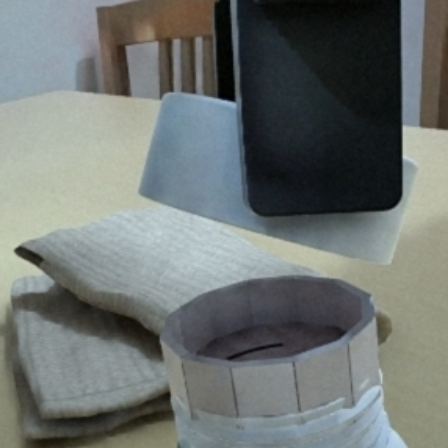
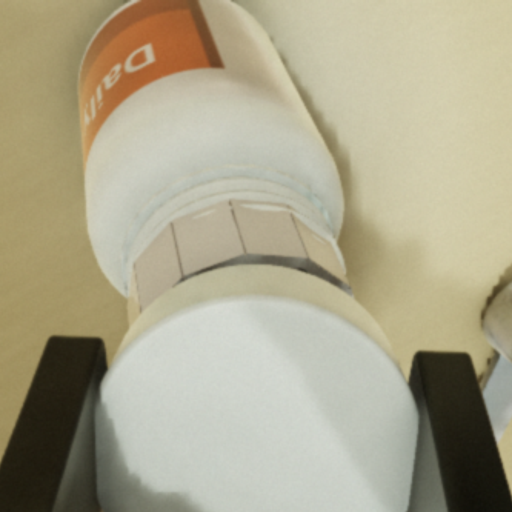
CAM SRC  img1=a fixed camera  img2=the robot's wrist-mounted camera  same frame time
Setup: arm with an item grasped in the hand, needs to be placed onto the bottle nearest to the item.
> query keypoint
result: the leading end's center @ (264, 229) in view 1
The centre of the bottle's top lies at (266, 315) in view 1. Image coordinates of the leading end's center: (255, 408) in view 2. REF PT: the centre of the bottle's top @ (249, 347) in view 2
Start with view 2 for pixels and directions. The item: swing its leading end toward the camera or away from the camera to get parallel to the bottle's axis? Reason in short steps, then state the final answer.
If it were straight, the item would be seen about 49° from end-on
It's seen about 23° from end-on
Its rear end leans 49 - 23 = 26° toward the camera, so its leading end points away from the camera
=> Toward

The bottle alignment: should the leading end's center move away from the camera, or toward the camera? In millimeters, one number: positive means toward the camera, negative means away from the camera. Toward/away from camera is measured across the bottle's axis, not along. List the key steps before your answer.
View 2: leading end at (255, 408), bottle at (249, 347)
View 1: leading end at (264, 229), bottle at (266, 315)
Let g be the gap along the axis, d the offset away from view 2's camera, and s the offset to the right in view 2
s ≈ -1.7 mm
In view 2 it looks 9.1 mm out along the axis: 0.71 g + 0.71 d + 0.01 s = 9.1
In view 1 it looks 14.7 mm out along the axis: 0.92 g - 0.12 d - 0.38 s = 14.7
Solving: g = 15.0 mm, d = -2.2 mm
=> -2.2

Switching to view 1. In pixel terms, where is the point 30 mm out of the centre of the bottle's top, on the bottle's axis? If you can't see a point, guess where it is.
(243, 145)

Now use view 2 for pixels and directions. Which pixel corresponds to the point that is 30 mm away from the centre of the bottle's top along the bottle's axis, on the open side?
(290, 494)

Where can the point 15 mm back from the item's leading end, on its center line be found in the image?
(254, 453)

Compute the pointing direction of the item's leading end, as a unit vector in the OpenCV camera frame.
[0.01, -0.35, 0.94]

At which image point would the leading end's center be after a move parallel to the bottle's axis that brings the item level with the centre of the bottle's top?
(237, 341)

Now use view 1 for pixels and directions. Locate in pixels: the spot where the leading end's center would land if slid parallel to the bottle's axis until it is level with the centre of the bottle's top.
(274, 309)

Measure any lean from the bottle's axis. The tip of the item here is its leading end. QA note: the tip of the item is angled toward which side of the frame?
Left

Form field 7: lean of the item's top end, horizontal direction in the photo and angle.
Right, 23°

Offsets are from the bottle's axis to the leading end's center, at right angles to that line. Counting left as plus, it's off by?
-1.5 mm
